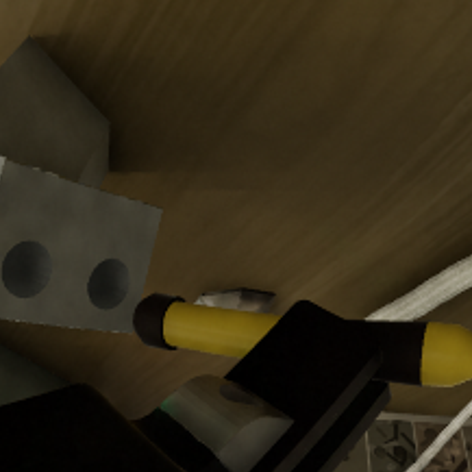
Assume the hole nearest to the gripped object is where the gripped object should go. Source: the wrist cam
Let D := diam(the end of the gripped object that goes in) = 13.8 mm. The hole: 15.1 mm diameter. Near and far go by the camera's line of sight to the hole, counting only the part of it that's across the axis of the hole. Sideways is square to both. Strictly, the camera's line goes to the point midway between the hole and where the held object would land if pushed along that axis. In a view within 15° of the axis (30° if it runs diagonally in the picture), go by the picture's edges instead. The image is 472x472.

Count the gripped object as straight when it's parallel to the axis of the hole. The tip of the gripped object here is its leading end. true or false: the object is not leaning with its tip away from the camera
true

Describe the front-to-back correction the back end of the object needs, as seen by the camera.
Leaning toward the camera

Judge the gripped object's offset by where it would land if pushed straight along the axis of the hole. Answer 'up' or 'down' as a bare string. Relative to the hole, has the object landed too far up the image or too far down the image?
down

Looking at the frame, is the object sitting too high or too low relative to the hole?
Too low

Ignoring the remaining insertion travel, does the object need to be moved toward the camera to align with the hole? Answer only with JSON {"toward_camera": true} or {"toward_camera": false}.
{"toward_camera": false}

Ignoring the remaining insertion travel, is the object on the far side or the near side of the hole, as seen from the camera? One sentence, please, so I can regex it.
It is on the near side.

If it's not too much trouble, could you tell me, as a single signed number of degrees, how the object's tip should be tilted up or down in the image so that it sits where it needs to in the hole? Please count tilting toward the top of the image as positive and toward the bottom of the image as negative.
+9.7°
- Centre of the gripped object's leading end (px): x=144, y=317
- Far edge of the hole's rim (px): x=127, y=292
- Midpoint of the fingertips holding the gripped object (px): x=347, y=348
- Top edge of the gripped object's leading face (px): x=149, y=295
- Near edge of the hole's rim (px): x=89, y=276
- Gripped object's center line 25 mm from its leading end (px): x=234, y=333
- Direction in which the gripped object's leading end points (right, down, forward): [-0.92, 0.03, 0.39]
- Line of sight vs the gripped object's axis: 56.7°

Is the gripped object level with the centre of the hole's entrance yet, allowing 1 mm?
No
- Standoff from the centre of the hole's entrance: 22.8 mm
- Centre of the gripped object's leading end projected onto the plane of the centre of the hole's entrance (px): x=90, y=294
